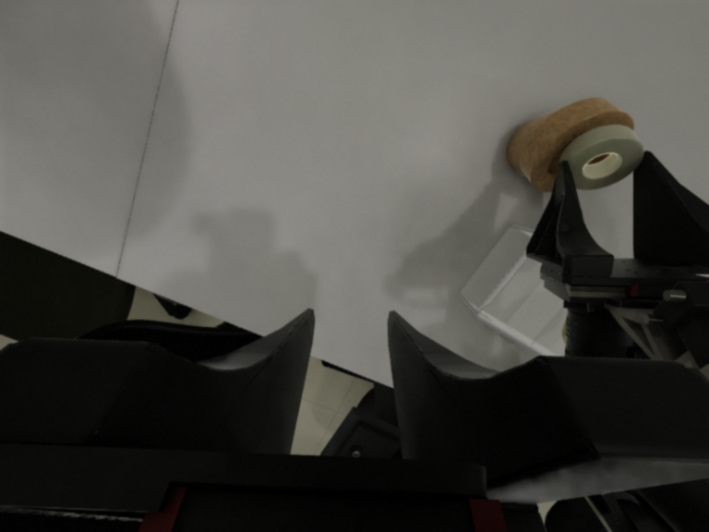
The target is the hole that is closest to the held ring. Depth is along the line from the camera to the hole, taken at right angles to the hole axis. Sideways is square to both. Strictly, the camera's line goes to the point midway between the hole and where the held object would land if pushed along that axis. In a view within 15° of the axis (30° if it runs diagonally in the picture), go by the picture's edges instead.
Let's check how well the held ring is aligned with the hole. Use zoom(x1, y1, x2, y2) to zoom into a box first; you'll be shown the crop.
zoom(530, 80, 680, 230)
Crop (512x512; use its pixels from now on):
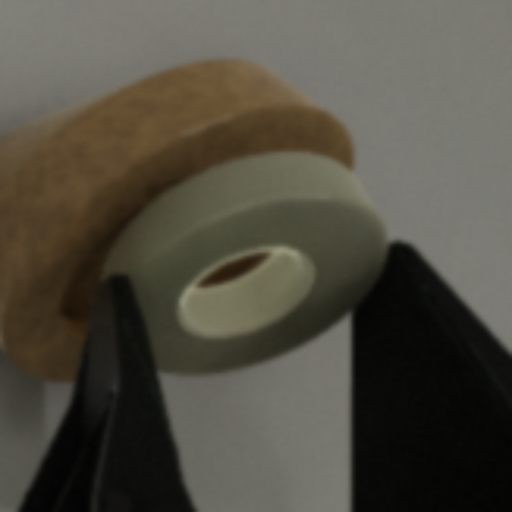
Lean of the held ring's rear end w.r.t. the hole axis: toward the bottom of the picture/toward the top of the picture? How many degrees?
Down, 11°
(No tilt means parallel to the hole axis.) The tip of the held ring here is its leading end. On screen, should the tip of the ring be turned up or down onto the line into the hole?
down
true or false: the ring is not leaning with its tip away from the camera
false
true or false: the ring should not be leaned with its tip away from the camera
true
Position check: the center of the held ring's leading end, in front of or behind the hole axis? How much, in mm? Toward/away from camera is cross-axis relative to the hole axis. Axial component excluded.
In front, 8 mm
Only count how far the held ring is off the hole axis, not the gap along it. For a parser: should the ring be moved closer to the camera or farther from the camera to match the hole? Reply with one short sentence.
It should be moved farther from the camera.
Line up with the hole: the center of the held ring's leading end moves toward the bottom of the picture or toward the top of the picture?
Down
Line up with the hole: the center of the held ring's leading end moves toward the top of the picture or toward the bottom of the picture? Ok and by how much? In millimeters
Down, 9 mm
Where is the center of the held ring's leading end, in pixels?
[223, 247]
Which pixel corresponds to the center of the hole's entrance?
[167, 263]
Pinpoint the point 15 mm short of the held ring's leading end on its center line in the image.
[240, 286]
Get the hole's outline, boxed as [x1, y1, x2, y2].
[60, 168, 284, 344]
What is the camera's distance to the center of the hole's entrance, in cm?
32.3 cm
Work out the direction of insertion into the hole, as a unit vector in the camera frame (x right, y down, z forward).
[-0.09, -0.81, 0.58]
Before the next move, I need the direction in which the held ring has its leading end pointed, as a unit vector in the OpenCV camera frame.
[0.21, -0.82, 0.54]
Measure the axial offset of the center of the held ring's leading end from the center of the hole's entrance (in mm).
12 mm
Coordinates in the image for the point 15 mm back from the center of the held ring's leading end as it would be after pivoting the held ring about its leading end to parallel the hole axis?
[262, 285]
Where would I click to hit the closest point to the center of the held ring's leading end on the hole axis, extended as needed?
[194, 291]
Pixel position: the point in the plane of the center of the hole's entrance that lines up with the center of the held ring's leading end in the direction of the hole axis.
[193, 219]
